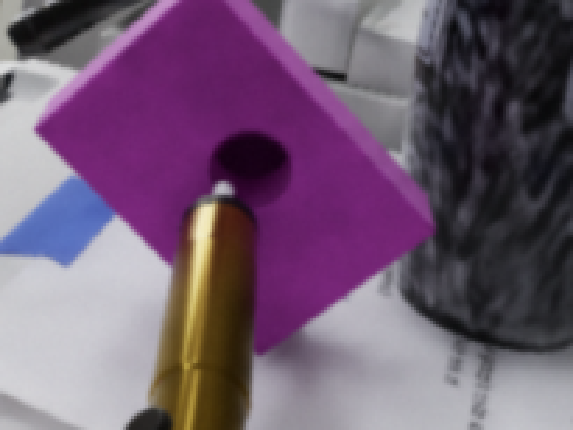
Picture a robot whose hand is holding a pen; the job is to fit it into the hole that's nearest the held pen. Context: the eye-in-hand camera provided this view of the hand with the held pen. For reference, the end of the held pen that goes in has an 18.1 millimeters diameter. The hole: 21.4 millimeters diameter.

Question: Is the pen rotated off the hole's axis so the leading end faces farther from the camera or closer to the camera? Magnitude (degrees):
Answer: closer, 2.9 degrees
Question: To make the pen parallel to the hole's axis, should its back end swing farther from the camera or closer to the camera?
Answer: closer
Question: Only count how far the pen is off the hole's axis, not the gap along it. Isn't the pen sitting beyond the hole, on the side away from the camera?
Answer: Yes
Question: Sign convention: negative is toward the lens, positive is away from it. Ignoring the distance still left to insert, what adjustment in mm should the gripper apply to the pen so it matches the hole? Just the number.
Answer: -6.1
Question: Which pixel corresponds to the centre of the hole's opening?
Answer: (249, 170)
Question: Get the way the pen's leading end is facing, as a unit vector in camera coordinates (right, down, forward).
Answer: [0.15, -0.45, 0.88]
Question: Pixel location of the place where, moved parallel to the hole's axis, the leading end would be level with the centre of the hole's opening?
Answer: (223, 189)
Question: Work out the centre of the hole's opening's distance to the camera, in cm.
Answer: 30.0 cm
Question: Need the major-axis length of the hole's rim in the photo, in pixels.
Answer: 84 px
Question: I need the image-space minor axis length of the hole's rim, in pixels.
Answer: 76 px
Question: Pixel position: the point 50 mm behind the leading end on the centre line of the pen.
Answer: (211, 291)
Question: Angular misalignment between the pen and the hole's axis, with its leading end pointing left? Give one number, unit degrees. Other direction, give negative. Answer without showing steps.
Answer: -0.2
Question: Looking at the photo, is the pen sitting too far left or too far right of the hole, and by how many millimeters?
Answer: Too far left, 6.2 mm
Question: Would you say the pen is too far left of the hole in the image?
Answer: Yes
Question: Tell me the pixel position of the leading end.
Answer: (223, 190)
